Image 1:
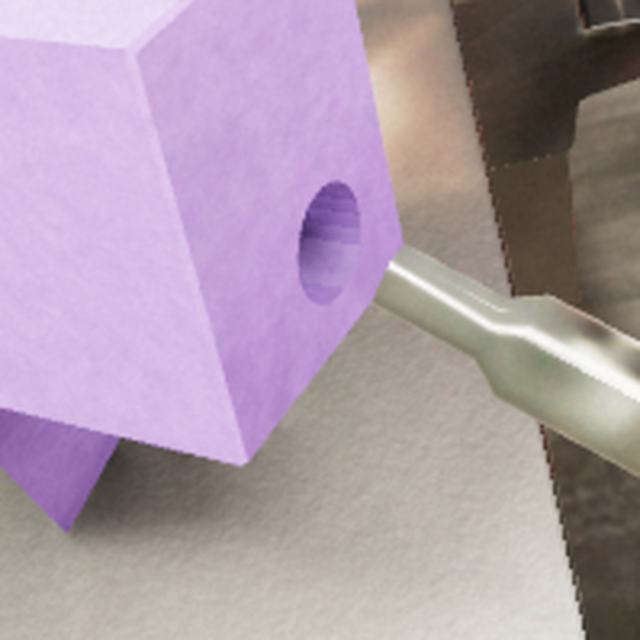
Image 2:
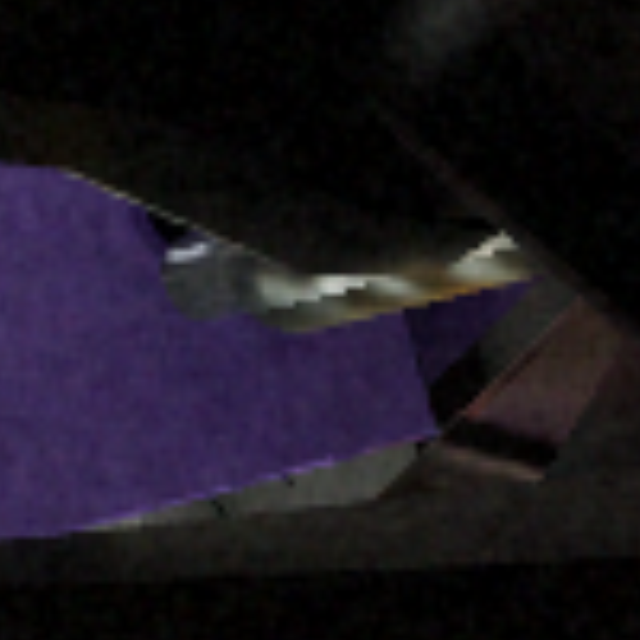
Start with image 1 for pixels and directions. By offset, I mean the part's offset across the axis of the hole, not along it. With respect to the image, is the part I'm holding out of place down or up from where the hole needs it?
down

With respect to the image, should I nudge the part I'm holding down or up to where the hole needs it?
up

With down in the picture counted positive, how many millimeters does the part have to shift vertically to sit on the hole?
-1.9 mm

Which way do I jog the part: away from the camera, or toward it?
away

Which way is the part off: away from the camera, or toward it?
toward

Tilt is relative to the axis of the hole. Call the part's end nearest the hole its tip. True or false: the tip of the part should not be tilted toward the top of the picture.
True

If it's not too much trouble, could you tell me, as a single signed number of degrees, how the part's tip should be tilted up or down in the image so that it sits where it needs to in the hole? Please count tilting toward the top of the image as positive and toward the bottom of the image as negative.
-19°

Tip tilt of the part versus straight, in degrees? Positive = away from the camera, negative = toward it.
-19°
